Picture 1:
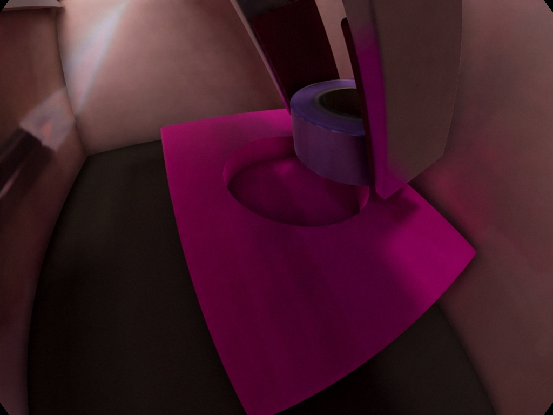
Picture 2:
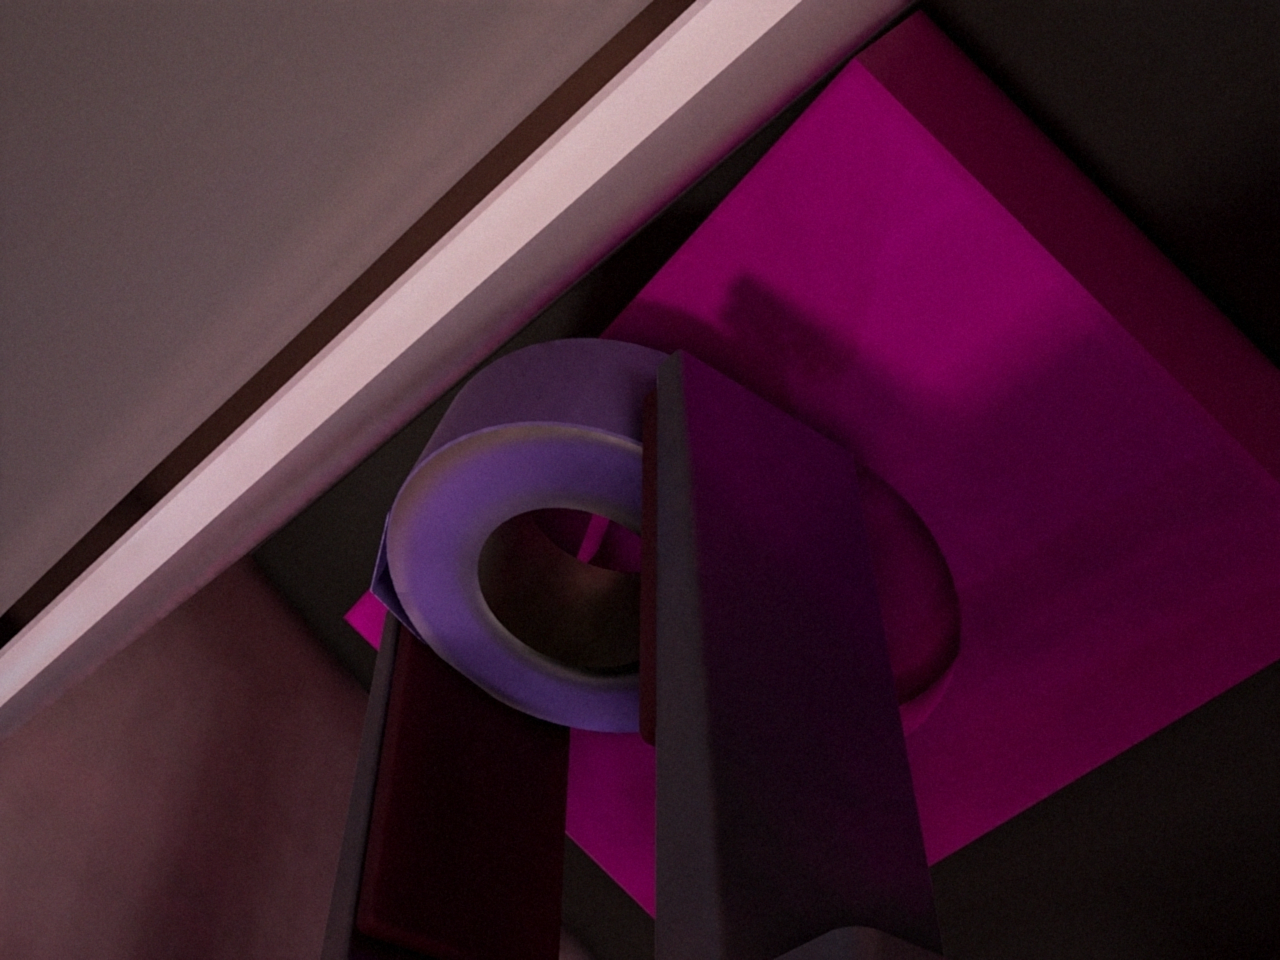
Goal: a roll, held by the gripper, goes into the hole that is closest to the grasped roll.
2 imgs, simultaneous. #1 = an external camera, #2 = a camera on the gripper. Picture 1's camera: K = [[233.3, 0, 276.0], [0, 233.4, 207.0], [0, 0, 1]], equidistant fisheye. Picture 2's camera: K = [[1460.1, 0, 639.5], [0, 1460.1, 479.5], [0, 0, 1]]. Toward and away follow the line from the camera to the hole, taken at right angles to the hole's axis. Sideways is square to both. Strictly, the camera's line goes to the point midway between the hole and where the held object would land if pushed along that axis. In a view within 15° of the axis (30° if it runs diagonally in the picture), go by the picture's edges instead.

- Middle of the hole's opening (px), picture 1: [299, 167]
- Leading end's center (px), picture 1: [355, 141]
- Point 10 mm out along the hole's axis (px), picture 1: [303, 141]
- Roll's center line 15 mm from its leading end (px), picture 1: [358, 104]
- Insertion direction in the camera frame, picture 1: [-0.08, 0.72, 0.69]
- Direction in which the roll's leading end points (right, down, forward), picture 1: [0.13, 0.65, 0.75]
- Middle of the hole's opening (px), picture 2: [751, 602]
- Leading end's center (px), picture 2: [601, 498]
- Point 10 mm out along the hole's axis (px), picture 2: [724, 644]
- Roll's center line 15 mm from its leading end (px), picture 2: [568, 579]
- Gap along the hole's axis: 8 mm
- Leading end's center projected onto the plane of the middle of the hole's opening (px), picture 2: [626, 470]
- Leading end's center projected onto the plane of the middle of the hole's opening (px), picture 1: [350, 159]

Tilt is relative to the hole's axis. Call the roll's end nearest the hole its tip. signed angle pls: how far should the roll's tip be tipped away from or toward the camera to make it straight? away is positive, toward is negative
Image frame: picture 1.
-8°

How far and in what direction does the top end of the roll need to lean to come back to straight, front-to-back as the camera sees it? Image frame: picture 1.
8° away from the camera

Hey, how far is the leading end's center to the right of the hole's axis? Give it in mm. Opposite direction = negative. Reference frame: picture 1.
17

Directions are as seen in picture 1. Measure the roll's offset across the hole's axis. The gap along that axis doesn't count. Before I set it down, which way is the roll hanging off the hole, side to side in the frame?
Right

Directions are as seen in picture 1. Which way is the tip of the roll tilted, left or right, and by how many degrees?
Right, 10 degrees

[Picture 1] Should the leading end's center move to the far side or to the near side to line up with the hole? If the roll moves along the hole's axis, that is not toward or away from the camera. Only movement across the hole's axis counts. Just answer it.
Near side

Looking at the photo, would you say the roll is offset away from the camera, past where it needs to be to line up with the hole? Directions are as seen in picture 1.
Yes

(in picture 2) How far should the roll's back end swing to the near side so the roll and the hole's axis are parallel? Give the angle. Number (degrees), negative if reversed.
3

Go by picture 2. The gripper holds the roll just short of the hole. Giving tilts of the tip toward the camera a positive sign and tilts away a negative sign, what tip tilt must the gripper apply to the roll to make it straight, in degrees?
-3°
